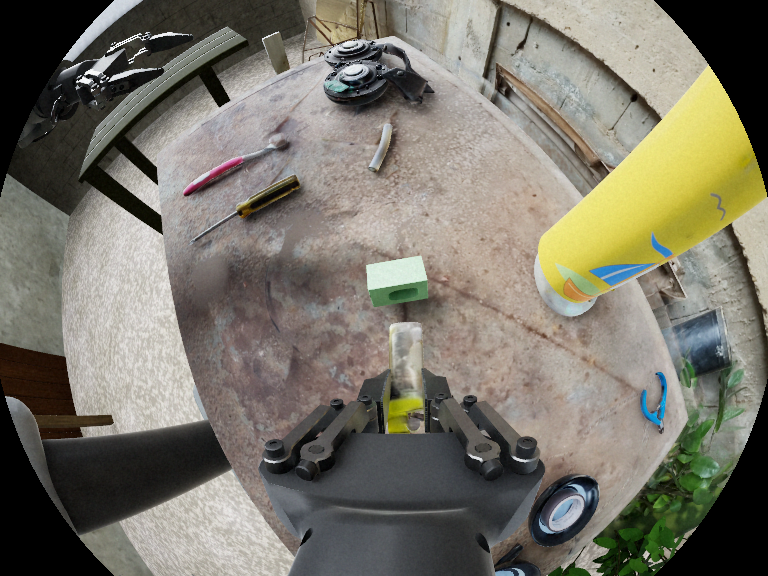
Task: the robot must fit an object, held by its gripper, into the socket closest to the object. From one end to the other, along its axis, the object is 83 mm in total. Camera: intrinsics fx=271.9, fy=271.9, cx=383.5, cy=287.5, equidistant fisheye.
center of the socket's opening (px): (403, 294)
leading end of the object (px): (405, 325)
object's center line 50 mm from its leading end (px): (407, 386)
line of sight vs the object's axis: 54°
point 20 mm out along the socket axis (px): (406, 314)
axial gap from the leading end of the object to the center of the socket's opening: 30 mm
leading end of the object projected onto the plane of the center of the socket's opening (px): (400, 295)

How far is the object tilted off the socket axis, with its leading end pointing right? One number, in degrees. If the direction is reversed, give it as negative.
6

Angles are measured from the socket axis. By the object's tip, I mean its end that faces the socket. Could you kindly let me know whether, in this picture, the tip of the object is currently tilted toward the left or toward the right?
The tip is tilted toward the right.

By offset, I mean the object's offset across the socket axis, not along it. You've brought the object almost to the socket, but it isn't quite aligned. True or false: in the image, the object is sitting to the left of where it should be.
True

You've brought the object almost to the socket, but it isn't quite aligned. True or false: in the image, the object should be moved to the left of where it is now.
False

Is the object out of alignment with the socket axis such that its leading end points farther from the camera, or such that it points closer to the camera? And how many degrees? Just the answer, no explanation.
farther, 5°

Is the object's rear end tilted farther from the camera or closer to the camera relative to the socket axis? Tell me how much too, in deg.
closer, 5°

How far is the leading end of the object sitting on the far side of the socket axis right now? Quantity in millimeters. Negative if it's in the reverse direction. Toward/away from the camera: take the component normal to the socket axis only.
0
